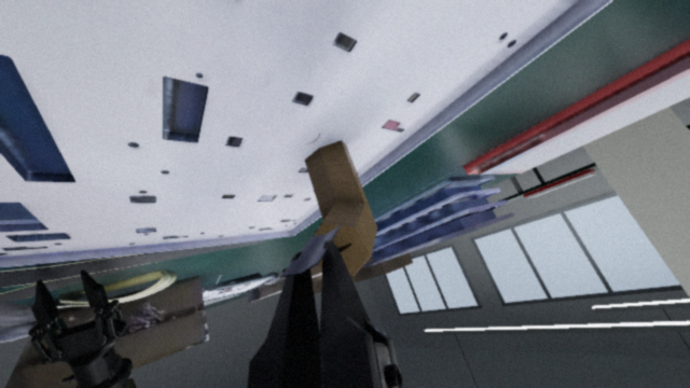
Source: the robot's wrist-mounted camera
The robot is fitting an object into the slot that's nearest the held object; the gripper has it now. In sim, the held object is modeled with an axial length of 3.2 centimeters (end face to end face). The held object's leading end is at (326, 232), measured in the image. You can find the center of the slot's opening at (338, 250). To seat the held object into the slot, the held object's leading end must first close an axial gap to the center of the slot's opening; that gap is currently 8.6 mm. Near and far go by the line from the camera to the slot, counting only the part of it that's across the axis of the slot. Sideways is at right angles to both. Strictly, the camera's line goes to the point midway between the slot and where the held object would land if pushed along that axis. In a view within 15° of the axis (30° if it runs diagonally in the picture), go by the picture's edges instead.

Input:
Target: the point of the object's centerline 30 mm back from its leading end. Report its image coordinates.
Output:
(301, 269)
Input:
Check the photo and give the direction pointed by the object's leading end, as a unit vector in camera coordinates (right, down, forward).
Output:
[0.20, -0.26, 0.95]
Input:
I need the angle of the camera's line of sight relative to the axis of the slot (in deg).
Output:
37°
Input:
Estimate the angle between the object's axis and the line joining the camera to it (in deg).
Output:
29°
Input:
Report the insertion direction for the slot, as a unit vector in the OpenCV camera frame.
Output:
[0.22, -0.35, 0.91]
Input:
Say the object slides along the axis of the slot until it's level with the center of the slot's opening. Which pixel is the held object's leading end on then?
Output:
(331, 223)
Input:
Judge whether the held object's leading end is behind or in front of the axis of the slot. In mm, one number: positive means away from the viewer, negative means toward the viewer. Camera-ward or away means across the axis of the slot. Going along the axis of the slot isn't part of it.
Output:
-12.0
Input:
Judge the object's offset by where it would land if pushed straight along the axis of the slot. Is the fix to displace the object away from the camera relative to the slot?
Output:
Yes
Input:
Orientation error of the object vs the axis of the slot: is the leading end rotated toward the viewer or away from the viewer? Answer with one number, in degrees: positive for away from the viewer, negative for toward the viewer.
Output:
6
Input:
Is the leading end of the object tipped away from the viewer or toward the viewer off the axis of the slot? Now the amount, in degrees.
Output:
away, 6°
